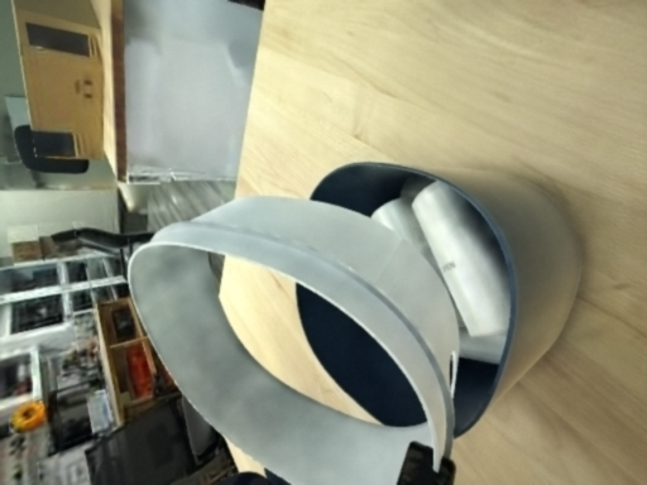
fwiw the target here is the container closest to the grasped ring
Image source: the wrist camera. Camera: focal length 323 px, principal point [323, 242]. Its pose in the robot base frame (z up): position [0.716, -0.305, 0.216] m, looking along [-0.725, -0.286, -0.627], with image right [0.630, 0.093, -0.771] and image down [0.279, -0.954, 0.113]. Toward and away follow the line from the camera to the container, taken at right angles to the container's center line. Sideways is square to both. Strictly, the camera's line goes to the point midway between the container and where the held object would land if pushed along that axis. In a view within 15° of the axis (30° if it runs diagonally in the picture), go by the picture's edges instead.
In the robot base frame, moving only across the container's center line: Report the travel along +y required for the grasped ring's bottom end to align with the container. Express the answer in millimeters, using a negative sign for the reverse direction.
7.9
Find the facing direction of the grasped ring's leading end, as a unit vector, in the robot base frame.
[-0.36, 0.29, -0.89]
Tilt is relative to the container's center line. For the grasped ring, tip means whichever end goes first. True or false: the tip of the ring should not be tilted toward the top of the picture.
True
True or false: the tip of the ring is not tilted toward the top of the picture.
False
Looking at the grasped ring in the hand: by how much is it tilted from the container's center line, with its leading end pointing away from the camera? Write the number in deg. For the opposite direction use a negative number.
7
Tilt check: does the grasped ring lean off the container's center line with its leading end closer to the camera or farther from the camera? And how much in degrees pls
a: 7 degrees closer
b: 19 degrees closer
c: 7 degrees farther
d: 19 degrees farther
c
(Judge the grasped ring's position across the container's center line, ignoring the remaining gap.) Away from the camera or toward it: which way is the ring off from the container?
away
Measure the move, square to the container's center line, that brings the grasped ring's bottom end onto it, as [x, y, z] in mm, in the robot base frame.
[3.8, 7.9, 0.0]
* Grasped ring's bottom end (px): [314, 323]
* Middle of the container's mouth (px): [371, 295]
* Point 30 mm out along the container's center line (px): [327, 309]
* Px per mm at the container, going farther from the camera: 1.4
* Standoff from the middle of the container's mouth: 33.7 mm
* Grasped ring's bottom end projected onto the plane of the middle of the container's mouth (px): [363, 306]
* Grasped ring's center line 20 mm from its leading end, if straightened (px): [277, 335]
